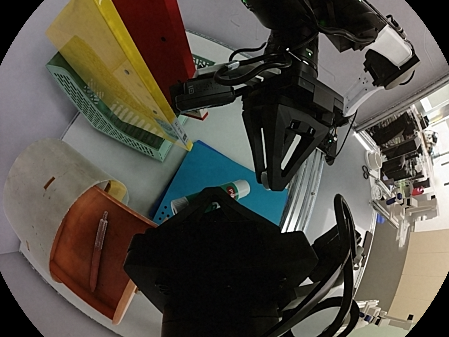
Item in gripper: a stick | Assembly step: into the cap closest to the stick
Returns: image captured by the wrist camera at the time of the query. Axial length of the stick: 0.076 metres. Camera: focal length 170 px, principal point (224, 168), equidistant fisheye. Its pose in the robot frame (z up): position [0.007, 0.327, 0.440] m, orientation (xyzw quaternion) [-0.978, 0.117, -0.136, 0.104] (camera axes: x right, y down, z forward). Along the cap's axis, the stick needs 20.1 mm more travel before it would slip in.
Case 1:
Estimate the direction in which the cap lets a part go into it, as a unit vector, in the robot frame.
[1.00, 0.00, 0.04]
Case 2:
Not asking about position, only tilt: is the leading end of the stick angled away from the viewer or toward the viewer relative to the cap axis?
away
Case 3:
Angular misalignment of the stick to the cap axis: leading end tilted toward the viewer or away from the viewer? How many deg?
15.8 degrees away
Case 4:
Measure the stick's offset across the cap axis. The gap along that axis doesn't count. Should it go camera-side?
Yes.
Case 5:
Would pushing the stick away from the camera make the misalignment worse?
Yes
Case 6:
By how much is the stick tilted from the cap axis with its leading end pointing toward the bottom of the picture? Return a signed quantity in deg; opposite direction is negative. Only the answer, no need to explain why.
-4.6
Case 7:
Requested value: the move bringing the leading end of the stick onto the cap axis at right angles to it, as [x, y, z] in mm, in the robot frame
[-0.3, 0.0, 7.8]
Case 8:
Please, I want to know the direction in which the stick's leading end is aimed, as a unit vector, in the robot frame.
[0.97, 0.09, -0.23]
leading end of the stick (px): (245, 186)
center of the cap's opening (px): (265, 181)
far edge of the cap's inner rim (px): (261, 182)
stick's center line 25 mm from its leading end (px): (225, 194)
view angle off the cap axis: 63.1 degrees
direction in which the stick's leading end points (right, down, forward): [0.83, -0.23, 0.51]
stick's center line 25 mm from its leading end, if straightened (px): (222, 192)
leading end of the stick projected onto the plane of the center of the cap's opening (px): (262, 182)
